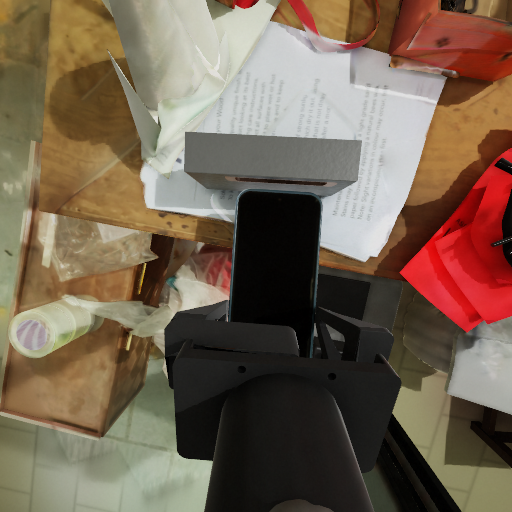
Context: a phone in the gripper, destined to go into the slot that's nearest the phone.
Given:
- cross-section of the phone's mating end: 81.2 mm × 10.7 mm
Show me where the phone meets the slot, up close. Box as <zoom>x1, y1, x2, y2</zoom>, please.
<zoom>110, 90, 340, 320</zoom>
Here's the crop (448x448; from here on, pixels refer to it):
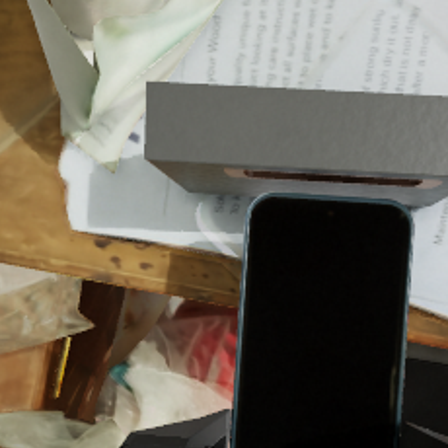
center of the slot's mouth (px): (331,178)
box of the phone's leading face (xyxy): [263, 190, 398, 203]
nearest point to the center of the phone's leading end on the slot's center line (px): (330,197)
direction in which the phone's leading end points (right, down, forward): [0.07, -1.00, -0.01]
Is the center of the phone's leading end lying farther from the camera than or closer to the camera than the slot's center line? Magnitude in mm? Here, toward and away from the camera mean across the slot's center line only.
Unclear from this view: somewhere between 9.0 mm closer and 8.0 mm farther. A closer look or another angle would help.
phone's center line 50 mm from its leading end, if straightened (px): (322,300)
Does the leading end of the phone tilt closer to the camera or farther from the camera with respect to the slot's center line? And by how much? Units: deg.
farther, 5°
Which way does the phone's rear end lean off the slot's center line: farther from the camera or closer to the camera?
closer
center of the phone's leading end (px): (330,196)
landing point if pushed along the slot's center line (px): (331,178)
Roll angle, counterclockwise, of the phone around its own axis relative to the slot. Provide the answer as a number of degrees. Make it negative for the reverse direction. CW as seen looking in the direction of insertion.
-1
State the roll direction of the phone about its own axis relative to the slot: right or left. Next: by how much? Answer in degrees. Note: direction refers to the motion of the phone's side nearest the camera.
right, 1°
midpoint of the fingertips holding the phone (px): (315,427)
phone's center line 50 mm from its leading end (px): (323,300)
